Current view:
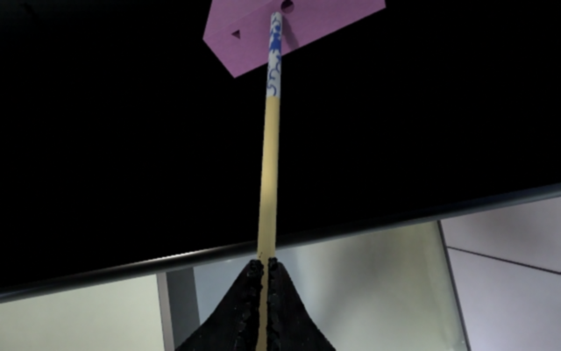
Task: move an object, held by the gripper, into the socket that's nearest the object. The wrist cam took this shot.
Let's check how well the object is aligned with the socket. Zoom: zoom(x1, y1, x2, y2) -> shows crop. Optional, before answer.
zoom(210, 0, 310, 100)
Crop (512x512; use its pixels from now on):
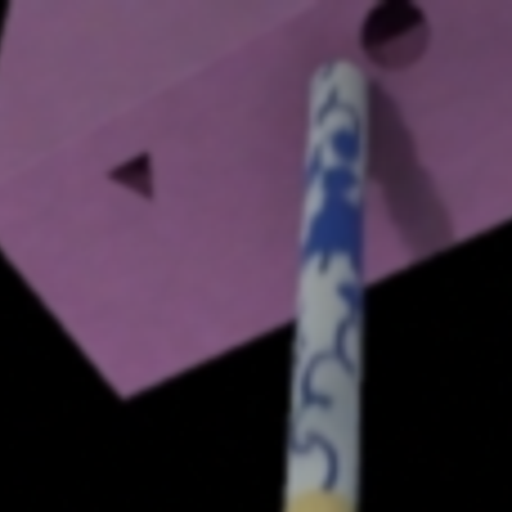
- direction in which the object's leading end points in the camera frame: [0.02, -0.86, 0.50]
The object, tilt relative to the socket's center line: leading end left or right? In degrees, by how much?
right, 1°
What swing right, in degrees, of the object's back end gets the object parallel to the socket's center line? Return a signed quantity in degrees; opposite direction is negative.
1
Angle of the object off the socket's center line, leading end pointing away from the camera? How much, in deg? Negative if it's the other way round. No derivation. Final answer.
-1
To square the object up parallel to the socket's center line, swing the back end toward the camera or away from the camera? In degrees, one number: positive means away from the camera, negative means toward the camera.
-1
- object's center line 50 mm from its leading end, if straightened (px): [336, 342]
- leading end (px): [340, 86]
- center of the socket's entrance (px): [395, 35]
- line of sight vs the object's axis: 30°
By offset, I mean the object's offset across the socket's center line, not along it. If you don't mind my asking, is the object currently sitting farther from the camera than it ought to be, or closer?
farther
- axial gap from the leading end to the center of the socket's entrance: 6.8 mm
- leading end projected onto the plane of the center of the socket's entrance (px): [340, 57]
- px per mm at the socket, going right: 7.8
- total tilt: 1°
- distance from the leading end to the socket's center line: 7.5 mm
